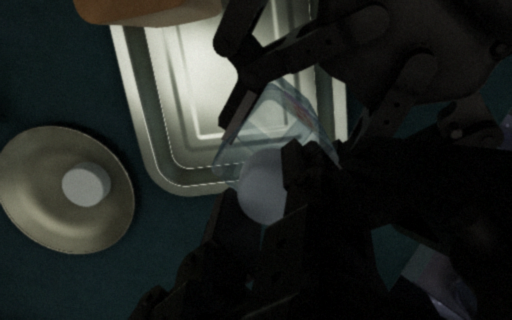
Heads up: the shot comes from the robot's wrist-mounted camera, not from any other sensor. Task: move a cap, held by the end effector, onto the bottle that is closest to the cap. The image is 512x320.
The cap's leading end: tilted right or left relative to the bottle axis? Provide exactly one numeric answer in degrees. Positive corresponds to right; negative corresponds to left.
0
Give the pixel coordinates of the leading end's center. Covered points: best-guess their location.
(273, 178)
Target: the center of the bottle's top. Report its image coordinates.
(273, 168)
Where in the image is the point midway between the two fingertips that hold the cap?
(270, 190)
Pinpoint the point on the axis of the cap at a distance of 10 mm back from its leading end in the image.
(272, 189)
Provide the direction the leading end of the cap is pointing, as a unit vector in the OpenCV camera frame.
[0.05, -0.39, 0.92]
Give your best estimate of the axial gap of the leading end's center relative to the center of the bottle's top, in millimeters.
13
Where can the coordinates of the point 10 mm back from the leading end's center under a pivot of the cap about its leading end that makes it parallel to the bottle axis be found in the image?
(273, 188)
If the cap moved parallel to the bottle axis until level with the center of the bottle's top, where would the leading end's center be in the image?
(273, 168)
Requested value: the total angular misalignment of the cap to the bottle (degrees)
3
